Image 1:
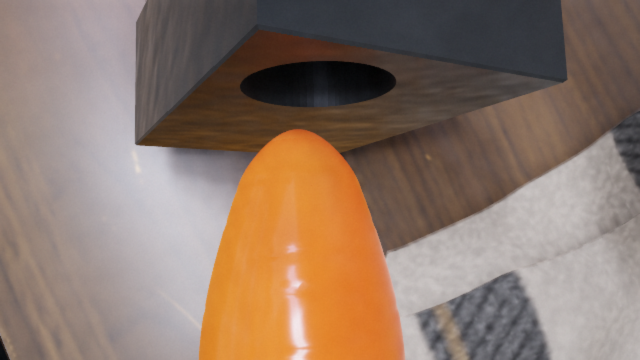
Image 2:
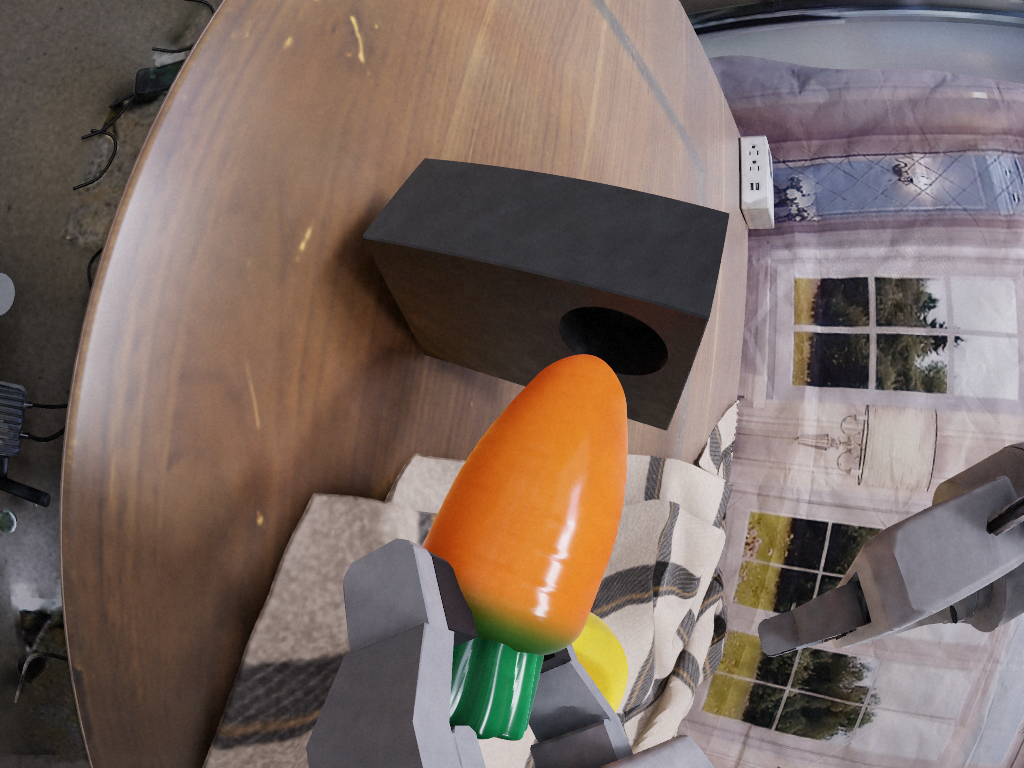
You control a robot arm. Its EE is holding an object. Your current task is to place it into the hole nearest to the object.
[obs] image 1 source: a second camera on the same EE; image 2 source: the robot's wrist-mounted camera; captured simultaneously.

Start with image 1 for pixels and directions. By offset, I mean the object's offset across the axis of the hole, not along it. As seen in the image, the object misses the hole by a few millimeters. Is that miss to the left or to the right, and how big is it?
To the left, 4 mm
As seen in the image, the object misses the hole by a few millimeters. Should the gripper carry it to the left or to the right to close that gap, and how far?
To the right, 4 mm
